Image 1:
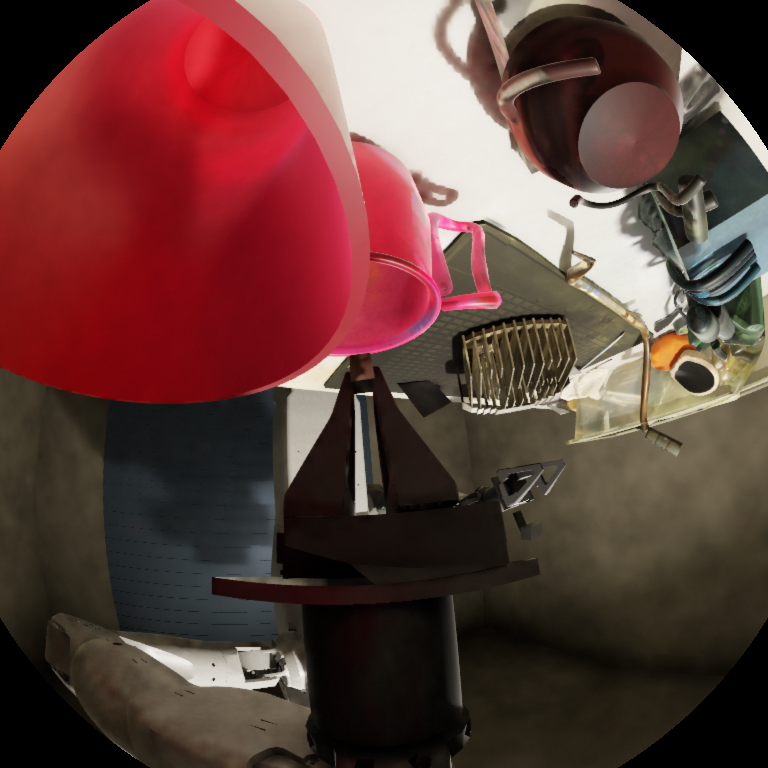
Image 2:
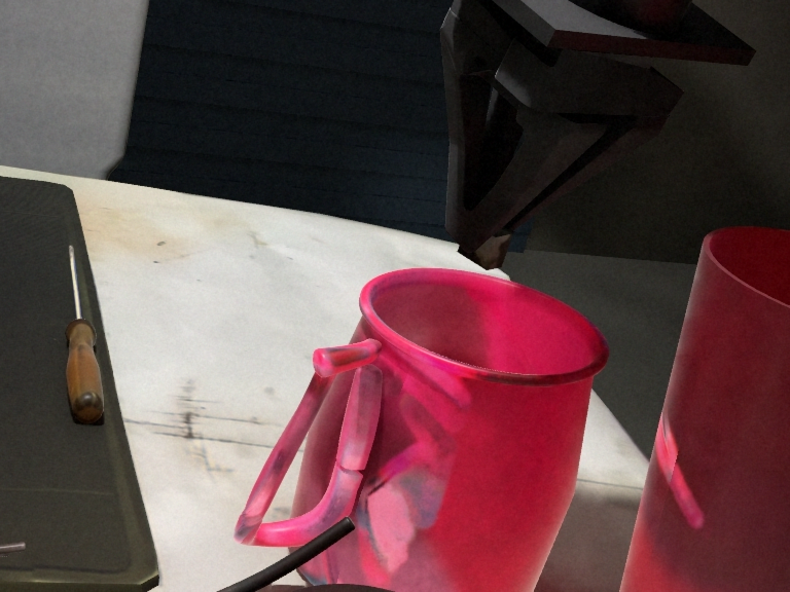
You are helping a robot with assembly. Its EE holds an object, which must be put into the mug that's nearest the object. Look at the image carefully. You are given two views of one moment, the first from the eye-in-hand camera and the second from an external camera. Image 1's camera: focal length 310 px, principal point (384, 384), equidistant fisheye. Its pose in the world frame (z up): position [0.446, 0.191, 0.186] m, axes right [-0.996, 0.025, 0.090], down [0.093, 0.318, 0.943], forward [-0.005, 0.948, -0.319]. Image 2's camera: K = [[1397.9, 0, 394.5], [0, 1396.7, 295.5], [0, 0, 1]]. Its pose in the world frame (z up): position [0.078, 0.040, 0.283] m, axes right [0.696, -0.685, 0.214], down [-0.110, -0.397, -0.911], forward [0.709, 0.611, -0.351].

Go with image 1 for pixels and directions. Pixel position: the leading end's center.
(360, 361)
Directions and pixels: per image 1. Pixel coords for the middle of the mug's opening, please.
(347, 317)
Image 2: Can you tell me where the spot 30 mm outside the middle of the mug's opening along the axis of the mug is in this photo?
(505, 244)
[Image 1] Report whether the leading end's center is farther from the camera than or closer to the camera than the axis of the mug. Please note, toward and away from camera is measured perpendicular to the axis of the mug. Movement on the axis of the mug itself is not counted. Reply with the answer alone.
Farther
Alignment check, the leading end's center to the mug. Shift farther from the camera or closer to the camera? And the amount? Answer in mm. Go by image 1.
5.3 mm closer
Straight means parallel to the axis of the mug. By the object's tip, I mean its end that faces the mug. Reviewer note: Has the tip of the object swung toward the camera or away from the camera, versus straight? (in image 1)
The tip has swung 4.4° away from the camera.
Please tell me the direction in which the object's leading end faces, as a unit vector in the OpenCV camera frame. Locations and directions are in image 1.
[-0.09, -0.92, 0.39]
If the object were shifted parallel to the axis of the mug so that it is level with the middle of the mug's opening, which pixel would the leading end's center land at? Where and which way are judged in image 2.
(465, 315)
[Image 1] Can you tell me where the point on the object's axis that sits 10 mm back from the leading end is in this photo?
(361, 380)
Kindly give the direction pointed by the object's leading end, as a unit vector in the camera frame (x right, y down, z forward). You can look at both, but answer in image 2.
[-0.26, 0.88, 0.40]
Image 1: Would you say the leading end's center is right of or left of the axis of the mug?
Right
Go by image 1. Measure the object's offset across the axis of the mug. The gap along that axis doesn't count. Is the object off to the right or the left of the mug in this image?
The right
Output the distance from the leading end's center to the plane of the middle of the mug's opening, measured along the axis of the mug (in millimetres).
22.4
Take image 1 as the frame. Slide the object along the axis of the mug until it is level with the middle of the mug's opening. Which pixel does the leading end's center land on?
(357, 322)
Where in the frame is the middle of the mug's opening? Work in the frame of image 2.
(485, 320)
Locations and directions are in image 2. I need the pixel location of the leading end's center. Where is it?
(480, 258)
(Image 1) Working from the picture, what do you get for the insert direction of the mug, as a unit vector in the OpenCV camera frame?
[-0.09, -0.94, 0.32]
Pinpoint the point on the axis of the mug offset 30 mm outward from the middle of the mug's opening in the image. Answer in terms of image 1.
(350, 372)
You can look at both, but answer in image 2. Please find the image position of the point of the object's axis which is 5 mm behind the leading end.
(484, 246)
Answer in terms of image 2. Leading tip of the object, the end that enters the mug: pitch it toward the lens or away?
Toward the lens
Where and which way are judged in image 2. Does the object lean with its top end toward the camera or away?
toward
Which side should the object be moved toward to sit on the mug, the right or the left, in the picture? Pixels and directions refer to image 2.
right
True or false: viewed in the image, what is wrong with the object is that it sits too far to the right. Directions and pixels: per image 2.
False
